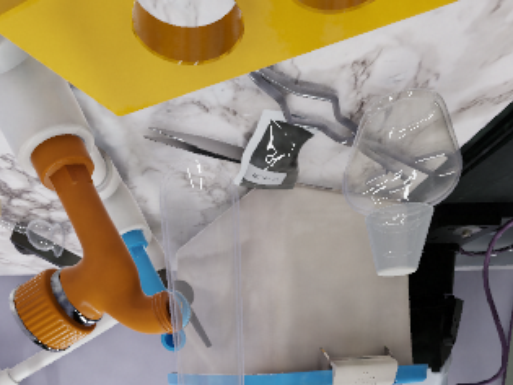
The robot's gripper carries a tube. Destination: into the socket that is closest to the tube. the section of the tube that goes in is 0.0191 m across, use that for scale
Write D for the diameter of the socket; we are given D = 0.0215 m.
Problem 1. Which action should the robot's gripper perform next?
Swing the tube's back end 15° closer to the camera, pivoting on its leading end. Move the tube 10.4 mm closer to the camera. Then push it straight in.
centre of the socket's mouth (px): x=188, y=27
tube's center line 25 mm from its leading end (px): x=204, y=270
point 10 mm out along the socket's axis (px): x=192, y=85
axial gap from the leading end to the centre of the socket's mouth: 18.3 mm
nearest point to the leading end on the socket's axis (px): x=195, y=131
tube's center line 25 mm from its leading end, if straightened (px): x=204, y=269
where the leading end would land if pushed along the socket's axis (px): x=190, y=61
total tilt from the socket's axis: 15°
